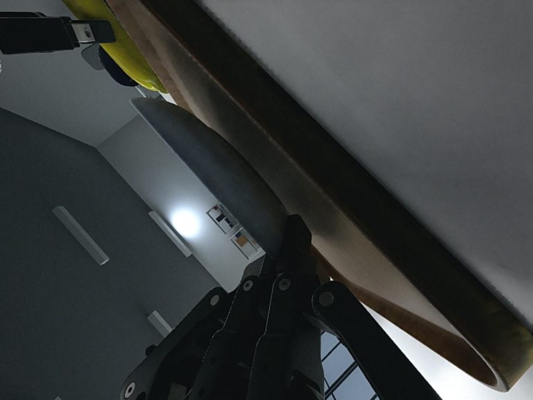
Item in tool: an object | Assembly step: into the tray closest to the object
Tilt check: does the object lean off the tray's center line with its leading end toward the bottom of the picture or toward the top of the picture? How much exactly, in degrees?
1° up
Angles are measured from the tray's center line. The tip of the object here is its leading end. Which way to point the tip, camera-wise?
Toward the camera.
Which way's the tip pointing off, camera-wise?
Away from the camera.
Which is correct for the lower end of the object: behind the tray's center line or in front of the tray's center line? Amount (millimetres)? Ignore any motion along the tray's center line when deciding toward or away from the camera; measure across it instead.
Unclear from this view: somewhere between 10.0 mm in front and 18.0 mm behind. A closer look or another angle would help.
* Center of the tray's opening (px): (253, 177)
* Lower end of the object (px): (249, 181)
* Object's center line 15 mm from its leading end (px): (236, 192)
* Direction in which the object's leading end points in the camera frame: [0.73, -0.67, 0.14]
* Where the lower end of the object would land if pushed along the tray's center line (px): (253, 177)
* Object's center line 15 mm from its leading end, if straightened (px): (236, 192)
